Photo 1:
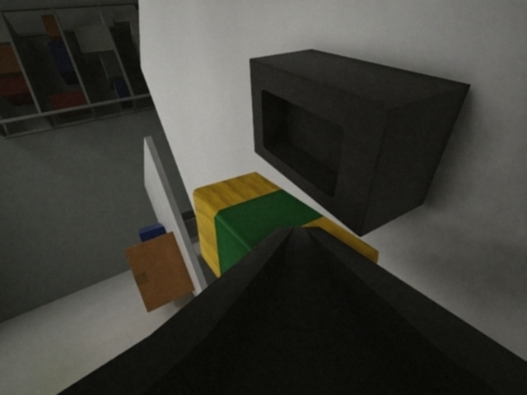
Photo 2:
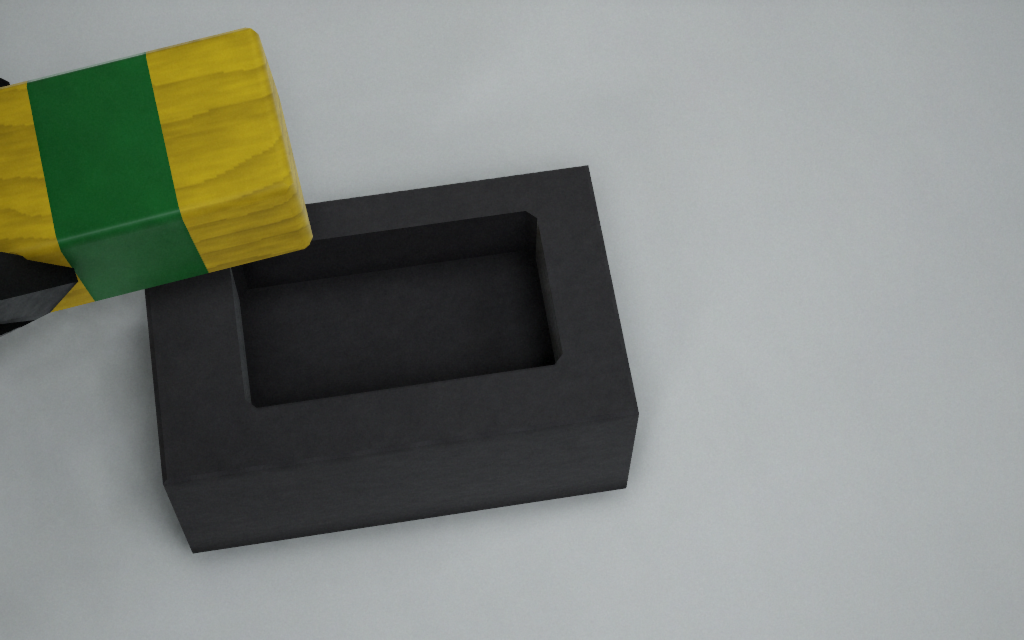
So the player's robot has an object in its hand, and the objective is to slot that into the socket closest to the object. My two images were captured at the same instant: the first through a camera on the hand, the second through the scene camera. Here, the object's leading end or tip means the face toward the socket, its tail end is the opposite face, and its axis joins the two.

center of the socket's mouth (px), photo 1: [294, 139]
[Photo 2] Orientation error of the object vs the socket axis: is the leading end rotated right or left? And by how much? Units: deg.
4 degrees right
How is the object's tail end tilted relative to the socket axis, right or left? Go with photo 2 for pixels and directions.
left
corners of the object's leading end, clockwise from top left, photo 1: [257, 168], [384, 249], [362, 329], [258, 232]
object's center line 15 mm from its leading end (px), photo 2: [113, 166]
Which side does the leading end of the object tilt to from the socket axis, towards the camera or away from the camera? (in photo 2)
away
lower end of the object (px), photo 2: [137, 209]
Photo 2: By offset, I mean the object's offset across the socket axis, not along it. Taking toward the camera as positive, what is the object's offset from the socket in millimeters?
-13.3 mm
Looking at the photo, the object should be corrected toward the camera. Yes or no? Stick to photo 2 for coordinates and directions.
Yes
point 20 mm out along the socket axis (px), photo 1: [246, 154]
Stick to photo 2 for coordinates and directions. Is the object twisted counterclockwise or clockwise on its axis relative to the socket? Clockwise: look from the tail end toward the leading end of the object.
counterclockwise
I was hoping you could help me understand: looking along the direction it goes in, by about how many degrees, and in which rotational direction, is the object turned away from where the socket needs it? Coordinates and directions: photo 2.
5° counterclockwise
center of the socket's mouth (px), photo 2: [394, 307]
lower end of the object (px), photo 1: [302, 238]
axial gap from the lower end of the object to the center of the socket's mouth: 21.1 mm
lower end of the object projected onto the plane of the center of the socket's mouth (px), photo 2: [159, 276]
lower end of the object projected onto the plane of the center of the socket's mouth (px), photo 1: [358, 211]
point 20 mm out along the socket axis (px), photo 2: [387, 245]
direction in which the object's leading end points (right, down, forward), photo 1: [0.83, -0.28, 0.48]
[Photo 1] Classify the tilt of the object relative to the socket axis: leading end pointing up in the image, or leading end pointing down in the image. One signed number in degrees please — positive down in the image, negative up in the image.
2
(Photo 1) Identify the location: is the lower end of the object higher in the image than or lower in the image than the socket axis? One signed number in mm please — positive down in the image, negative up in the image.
30.0
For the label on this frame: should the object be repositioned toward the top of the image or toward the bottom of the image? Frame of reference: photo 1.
Top
